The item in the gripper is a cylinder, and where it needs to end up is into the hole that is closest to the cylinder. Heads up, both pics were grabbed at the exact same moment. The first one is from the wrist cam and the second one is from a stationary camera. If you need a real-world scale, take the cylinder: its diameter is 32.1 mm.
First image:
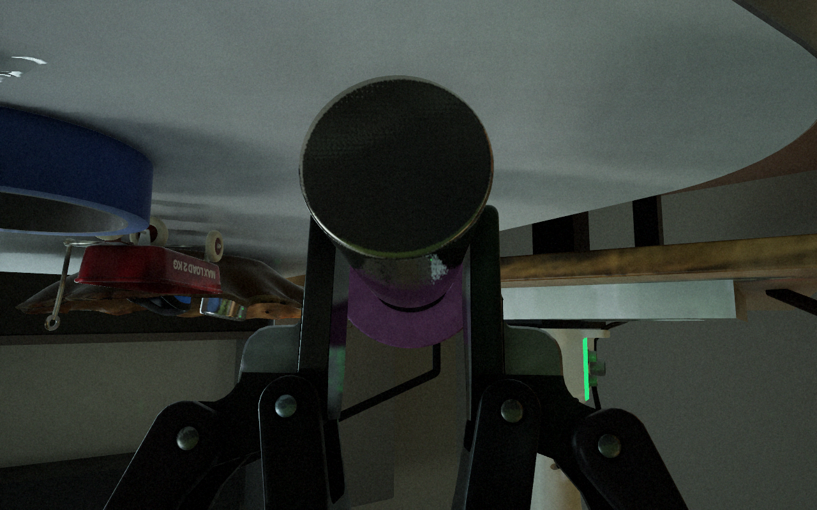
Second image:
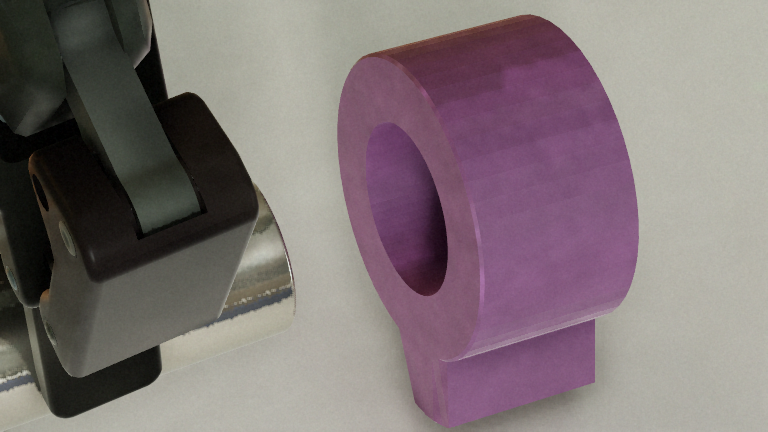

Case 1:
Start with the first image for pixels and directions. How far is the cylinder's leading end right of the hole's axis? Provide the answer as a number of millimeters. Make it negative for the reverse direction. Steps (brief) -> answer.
Leading end at (409, 257), hole at (410, 266)
Gap along the axis ≈ 30.7 mm
Pushed straight in, it lands at (409, 268)
Its miss has a component of 0.6 px left
Scale that way ≈ 2.65 px/mm
Offset = 0.6 / 2.65 = 0.2 mm
=> -0.2
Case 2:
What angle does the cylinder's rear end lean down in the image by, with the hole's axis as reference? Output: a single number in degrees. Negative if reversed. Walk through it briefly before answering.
Leading end at (409, 257)
50 mm back along its center line: (403, 215)
If it were straight, that would be at (407, 227)
The difference has a component of 12.3 px up in the image
At about 4.41 px/mm, that's 12.3 / 4.41 = 2.8 mm
Its rear end leans asin(2.8 / 50) = 3° that way, so its leading end points down in the image
=> -3
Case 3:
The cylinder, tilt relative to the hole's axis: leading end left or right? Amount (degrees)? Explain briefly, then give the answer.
Leading end at (409, 257)
50 mm back along its center line: (403, 215)
If it were straight, that would be at (407, 227)
The difference has a component of 4.6 px left
At about 4.5 px/mm, that's 4.6 / 4.5 = 1.0 mm
Its rear end leans asin(1.0 / 50) = 1° that way, so its leading end points right
=> 1° right
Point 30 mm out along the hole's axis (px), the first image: (410, 256)
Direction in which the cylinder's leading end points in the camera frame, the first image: [0.03, 0.19, 0.98]
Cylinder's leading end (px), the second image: (259, 248)
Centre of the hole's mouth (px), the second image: (405, 209)
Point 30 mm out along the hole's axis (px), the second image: (262, 249)
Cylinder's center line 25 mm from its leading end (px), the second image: (136, 290)
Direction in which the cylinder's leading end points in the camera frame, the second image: [0.89, -0.30, 0.35]
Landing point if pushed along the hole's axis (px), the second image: (406, 207)
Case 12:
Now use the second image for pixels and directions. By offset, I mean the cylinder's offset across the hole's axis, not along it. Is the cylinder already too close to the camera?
Yes
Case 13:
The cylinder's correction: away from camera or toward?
Away from the camera.
